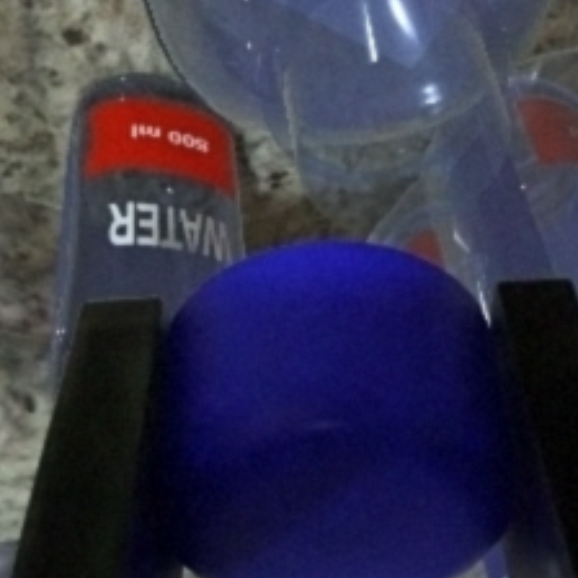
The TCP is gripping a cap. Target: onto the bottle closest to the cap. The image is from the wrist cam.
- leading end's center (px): [329, 362]
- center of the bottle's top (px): [401, 152]
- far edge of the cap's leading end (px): [355, 456]
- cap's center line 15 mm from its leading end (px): [336, 492]
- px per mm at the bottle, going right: 8.6
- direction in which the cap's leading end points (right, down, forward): [-0.07, -0.74, 0.67]
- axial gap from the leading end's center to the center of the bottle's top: 30.5 mm
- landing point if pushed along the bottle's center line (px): [297, 160]
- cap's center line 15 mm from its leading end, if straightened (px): [350, 495]
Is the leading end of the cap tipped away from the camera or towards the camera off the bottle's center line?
away
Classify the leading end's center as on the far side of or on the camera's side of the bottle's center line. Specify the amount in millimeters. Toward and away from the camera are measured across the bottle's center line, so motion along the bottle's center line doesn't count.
2.0 mm to the camera's side
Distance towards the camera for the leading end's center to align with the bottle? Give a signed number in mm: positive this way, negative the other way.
-2.0
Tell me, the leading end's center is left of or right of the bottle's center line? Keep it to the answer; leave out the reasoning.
left
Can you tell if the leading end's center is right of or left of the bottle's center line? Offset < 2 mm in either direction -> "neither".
left
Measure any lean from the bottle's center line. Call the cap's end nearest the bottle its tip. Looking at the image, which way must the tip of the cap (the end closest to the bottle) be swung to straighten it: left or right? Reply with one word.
left
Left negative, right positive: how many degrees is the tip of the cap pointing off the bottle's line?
4°
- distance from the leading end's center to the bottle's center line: 12.1 mm
